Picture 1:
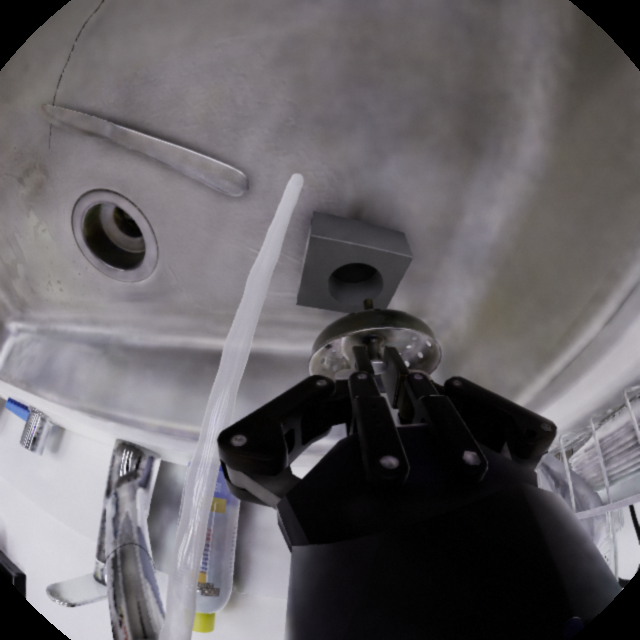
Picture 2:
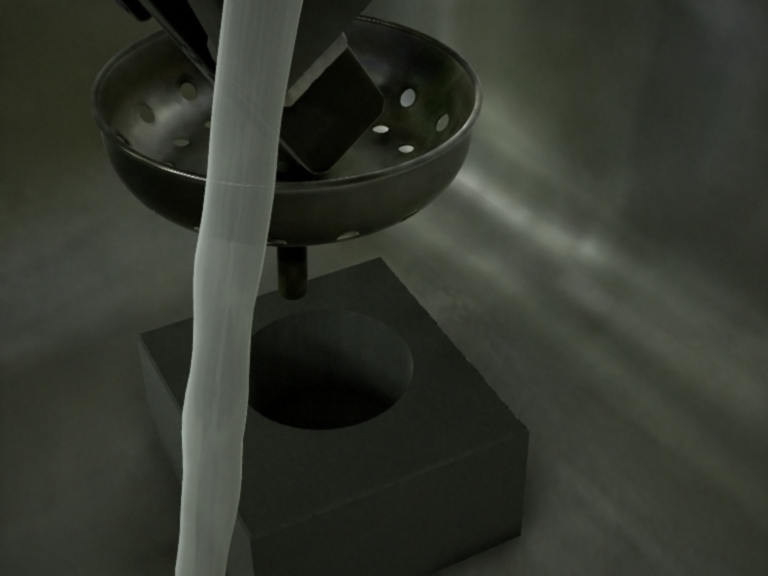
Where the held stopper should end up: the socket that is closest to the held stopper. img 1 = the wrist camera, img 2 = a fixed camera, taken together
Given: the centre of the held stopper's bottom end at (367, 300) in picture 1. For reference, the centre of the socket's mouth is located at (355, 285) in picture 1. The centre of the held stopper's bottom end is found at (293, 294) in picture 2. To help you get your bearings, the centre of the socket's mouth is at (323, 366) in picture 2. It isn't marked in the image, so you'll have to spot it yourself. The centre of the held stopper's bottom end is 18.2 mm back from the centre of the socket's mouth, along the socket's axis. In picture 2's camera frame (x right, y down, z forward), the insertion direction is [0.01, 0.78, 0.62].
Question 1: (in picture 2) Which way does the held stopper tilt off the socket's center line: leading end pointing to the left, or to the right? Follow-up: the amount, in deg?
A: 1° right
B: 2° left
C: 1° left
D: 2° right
B

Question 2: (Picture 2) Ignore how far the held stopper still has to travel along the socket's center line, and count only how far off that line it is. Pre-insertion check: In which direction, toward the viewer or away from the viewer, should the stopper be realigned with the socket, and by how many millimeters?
Toward the viewer, 4.8 mm

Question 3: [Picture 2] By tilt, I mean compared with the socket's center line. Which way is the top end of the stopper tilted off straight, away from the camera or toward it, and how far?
Away from the camera, 3 degrees

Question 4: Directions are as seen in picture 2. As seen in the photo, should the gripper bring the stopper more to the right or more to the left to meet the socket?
It should bring it more to the right.

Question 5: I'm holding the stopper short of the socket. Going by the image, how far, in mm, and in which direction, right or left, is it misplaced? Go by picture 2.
5.9 mm, left
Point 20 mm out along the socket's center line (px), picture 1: (357, 304)
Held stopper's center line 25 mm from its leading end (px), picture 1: (371, 330)
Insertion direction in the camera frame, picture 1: [0.03, -0.75, 0.66]
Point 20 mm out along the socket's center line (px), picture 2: (320, 299)
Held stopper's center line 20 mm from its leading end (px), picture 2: (291, 219)
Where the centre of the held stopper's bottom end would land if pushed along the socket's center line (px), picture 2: (297, 354)
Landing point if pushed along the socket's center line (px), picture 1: (365, 283)
